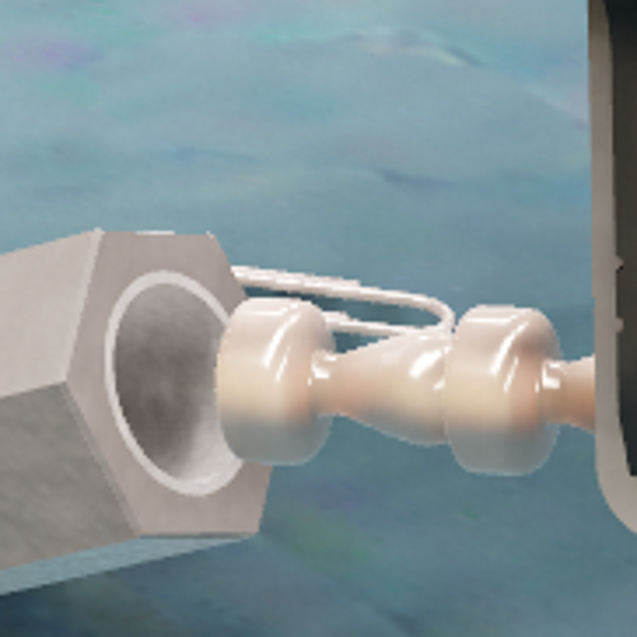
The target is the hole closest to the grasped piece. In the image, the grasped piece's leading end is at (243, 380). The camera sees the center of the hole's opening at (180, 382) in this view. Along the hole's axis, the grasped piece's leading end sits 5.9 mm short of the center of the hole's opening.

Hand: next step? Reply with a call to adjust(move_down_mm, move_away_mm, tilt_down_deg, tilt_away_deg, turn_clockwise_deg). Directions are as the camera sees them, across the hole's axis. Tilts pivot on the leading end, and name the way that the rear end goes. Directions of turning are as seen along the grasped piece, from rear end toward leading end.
adjust(-0.8, 0.8, -15, -16, 0)
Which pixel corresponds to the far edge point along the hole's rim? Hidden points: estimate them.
(241, 367)
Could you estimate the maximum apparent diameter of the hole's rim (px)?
203 px
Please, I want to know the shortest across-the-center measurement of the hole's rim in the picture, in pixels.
128 px
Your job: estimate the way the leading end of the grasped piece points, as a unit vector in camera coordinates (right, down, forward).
[-0.90, -0.03, 0.43]
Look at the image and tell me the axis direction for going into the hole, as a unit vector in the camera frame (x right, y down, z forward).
[-0.72, 0.19, 0.66]
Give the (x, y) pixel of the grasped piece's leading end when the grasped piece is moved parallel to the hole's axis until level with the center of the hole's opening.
(176, 396)
